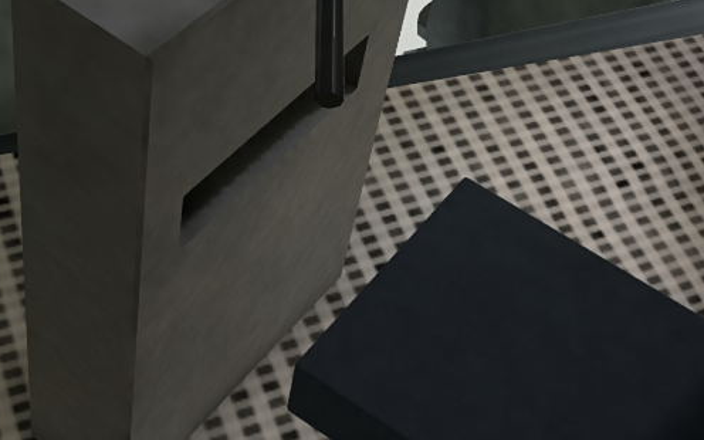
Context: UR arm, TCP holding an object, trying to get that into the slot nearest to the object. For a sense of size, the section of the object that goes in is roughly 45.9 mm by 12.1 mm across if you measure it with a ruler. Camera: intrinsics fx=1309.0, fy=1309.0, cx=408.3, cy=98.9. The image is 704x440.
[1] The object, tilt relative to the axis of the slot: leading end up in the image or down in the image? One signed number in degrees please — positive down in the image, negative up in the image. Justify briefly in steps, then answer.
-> Leading end at (379, 285)
30 mm back along its center line: (547, 396)
If it were straight, that would be at (546, 398)
The difference has a component of 1.9 px up in the image
At about 6.94 px/mm, that's 1.9 / 6.94 = 0.3 mm
Its tail end leans asin(0.3 / 30) = 1° that way, so its leading end points down in the image
Answer: 1
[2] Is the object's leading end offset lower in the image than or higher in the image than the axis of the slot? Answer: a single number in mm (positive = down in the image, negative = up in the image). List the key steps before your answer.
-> Leading end at (379, 285), slot at (278, 137)
Gap along the axis ≈ 26.9 mm
Pushed straight in, it lands at (241, 192)
Its miss has a component of 66.9 px down in the image
Scale that way ≈ 6.37 px/mm
Offset = 66.9 / 6.37 = 10.5 mm
Answer: 10.5
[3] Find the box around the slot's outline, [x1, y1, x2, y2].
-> [177, 33, 369, 251]
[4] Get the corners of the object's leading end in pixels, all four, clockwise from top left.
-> (465, 173), (450, 220), (284, 409), (293, 364)
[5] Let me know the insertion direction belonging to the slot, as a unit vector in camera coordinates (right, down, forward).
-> [-0.82, -0.51, 0.28]
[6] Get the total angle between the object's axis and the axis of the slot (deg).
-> 1 deg
